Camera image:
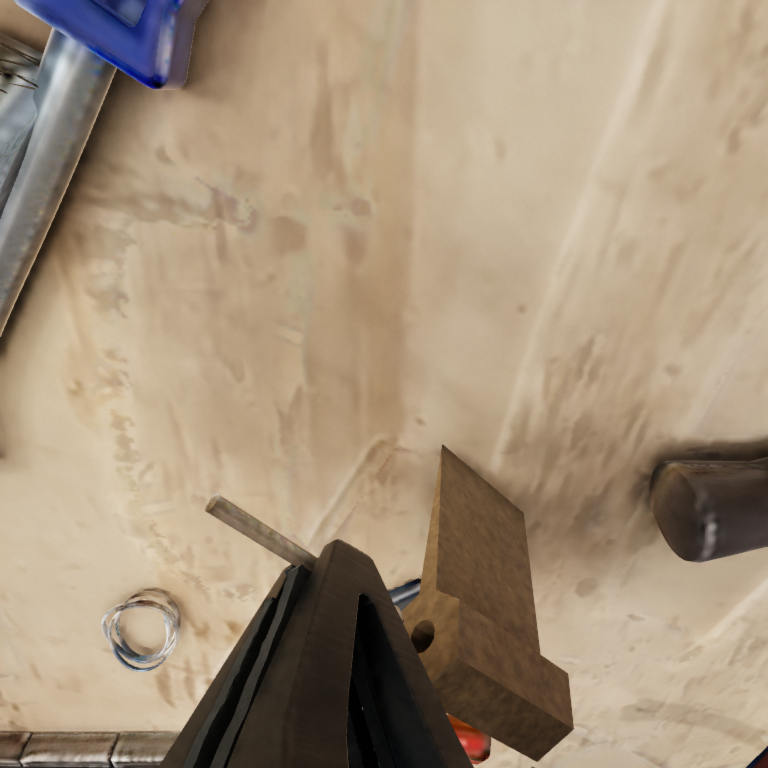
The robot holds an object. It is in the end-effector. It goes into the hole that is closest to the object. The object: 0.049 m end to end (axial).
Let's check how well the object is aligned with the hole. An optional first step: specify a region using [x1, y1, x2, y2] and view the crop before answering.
[380, 580, 530, 730]
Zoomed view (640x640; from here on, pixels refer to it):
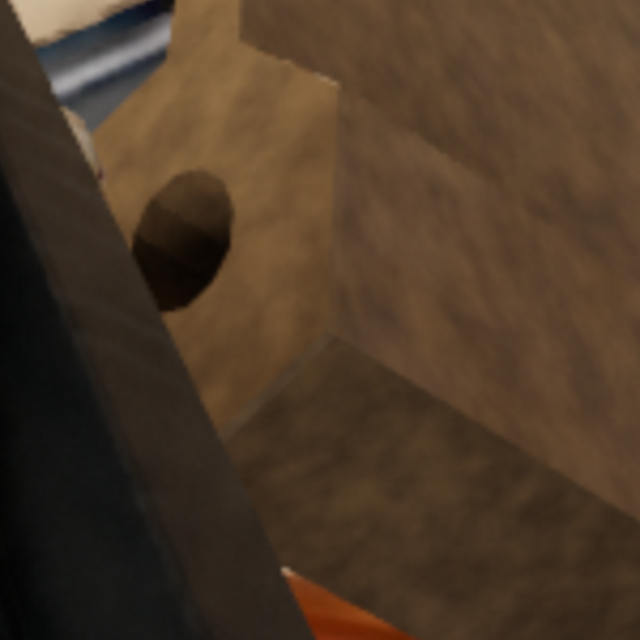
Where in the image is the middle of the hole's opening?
x=180, y=239
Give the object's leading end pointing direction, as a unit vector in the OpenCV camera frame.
[0.64, 0.61, 0.47]
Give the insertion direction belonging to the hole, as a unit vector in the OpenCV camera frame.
[0.70, 0.60, 0.38]
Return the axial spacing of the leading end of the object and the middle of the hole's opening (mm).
14.1 mm
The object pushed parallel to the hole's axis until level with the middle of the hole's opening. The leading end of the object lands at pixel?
x=289, y=300
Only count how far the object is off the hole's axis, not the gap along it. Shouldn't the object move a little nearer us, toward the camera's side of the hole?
No
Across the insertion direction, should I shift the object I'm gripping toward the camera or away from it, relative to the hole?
I should shift it away from the camera.
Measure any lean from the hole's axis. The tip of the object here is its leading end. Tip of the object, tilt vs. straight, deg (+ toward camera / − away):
-6°
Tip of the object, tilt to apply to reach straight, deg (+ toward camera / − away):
6°
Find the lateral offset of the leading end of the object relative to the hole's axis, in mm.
9.2 mm
